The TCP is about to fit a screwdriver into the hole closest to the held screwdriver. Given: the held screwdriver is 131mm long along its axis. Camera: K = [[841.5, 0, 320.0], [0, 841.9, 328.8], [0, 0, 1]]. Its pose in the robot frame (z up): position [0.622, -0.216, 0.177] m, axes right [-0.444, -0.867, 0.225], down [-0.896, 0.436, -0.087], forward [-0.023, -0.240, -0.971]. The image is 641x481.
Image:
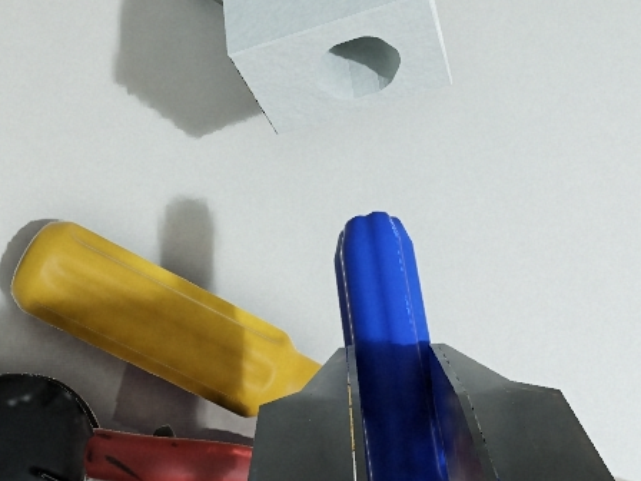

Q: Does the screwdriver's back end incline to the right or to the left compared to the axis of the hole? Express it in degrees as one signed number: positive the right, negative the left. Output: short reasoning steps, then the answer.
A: Leading end at (369, 223)
30 mm back along its center line: (393, 381)
If it were straight, that would be at (394, 381)
The difference has a component of 0.7 px to the left
At about 6.12 px/mm, that's 0.7 / 6.12 = 0.1 mm
Its back end leans asin(0.1 / 30) = 0° that way
So: 0
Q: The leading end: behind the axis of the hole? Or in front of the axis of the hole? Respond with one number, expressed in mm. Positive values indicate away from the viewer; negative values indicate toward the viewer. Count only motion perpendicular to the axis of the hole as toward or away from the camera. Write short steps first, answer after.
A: Leading end at (369, 223), hole at (357, 69)
Gap along the axis ≈ 36.1 mm
Pushed straight in, it lands at (344, 64)
Its miss has a component of 7.4 px toward the viewer
Scale that way ≈ 3.45 px/mm
Offset = 7.4 / 3.45 = 2.1 mm
So: -2.1
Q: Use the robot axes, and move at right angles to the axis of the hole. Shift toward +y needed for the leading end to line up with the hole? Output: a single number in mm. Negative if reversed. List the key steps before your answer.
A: Move to the right ≈ 2.4 mm, along [-0.29, -0.90, 0.32]
Move away from the viewer ≈ 2.1 mm, along [-0.43, -0.17, -0.89]
y: 2.4 × -0.9 + 2.1 × -0.17 = -2.5 mm
So: -2.5
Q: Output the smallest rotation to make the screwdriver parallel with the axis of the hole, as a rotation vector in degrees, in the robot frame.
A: [0, 1, 0]
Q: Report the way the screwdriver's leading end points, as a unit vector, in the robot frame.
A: [0.86, -0.40, -0.32]
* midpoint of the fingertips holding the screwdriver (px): (390, 358)
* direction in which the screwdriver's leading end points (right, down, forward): [-0.11, -0.91, 0.39]
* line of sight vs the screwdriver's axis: 60°
